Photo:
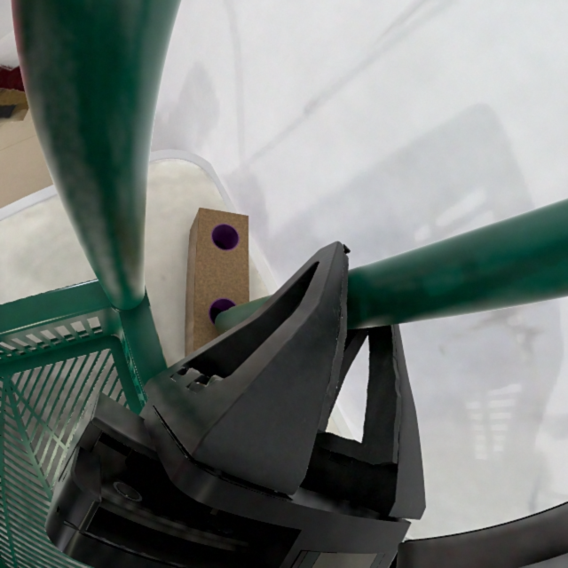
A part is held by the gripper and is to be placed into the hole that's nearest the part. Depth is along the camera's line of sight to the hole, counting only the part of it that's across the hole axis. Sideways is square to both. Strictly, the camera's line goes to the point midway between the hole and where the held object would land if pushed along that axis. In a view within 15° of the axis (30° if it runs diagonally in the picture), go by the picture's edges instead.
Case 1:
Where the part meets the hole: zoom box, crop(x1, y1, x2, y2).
crop(180, 280, 280, 380)
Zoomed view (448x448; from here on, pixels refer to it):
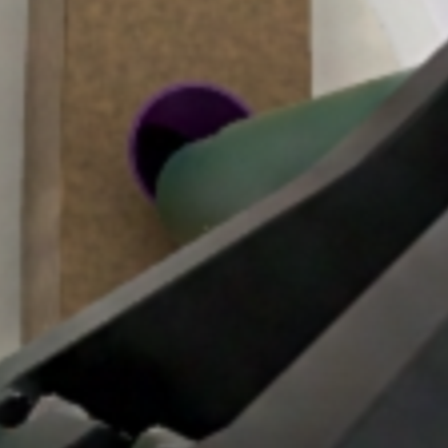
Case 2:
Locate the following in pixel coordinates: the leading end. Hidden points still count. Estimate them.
[211, 198]
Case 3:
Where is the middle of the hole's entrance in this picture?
[198, 152]
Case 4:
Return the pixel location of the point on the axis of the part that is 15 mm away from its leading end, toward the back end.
[247, 192]
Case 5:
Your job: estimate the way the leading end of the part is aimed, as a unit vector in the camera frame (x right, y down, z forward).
[-0.53, 0.19, 0.83]
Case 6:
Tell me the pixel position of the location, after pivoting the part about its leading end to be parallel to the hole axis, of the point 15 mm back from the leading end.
[240, 183]
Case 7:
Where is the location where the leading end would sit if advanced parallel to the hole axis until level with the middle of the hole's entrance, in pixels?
[205, 201]
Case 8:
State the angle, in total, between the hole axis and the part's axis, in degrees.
6 deg
